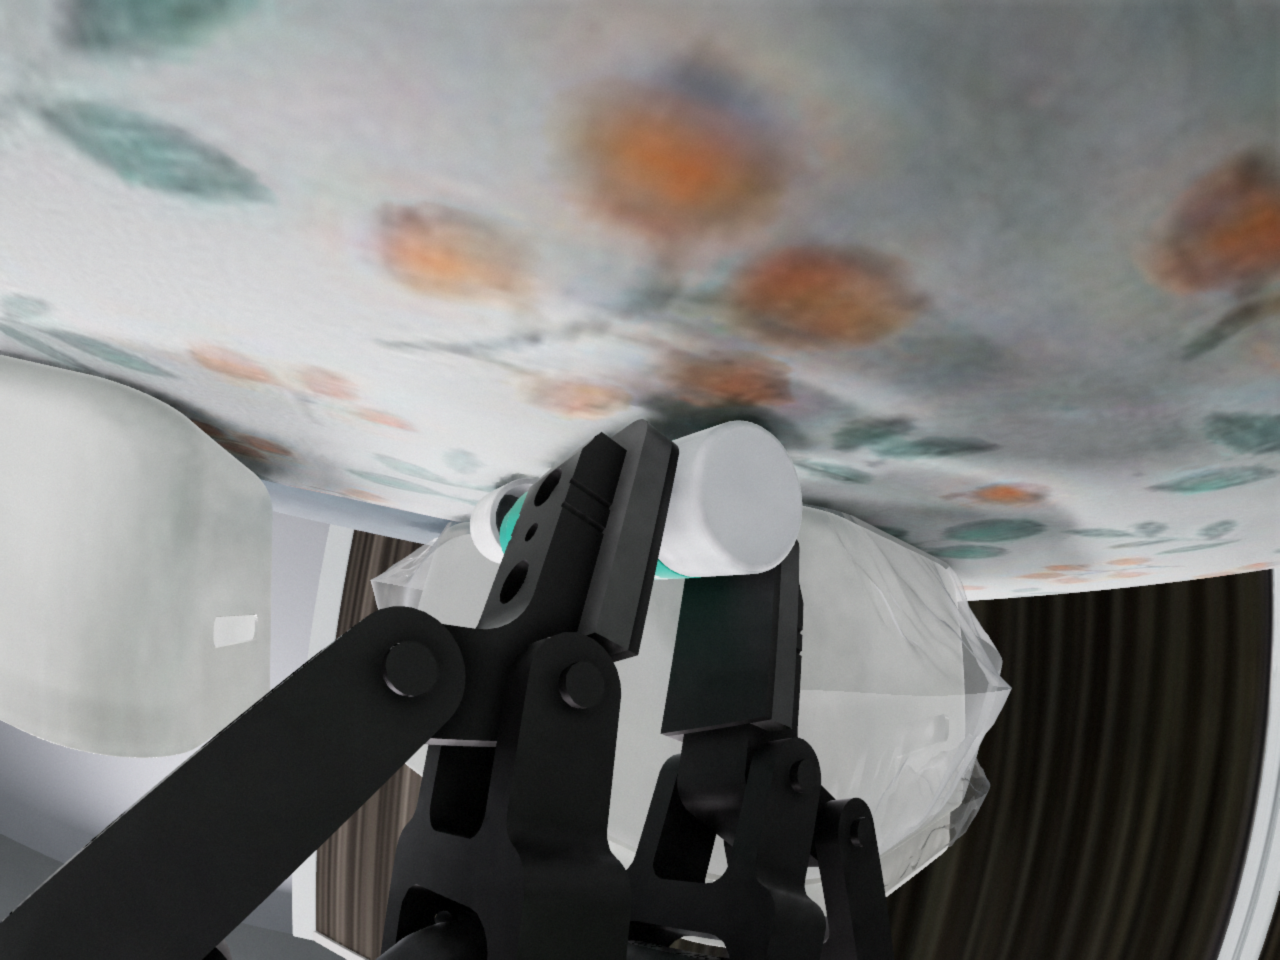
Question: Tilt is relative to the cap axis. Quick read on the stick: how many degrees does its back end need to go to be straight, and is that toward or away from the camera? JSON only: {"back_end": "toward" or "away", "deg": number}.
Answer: {"back_end": "toward", "deg": 5.1}
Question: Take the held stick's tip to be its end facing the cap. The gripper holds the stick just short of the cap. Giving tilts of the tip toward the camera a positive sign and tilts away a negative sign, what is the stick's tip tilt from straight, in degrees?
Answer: +5.1°
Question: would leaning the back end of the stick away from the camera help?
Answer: no
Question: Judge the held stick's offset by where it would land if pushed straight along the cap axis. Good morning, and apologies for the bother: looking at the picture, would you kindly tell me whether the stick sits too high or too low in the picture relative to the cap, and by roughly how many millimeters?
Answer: Too low, by 5.0 mm
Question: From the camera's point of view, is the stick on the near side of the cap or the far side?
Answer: The near side.
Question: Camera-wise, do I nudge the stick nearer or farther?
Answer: farther
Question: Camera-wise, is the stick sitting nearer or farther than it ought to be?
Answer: nearer
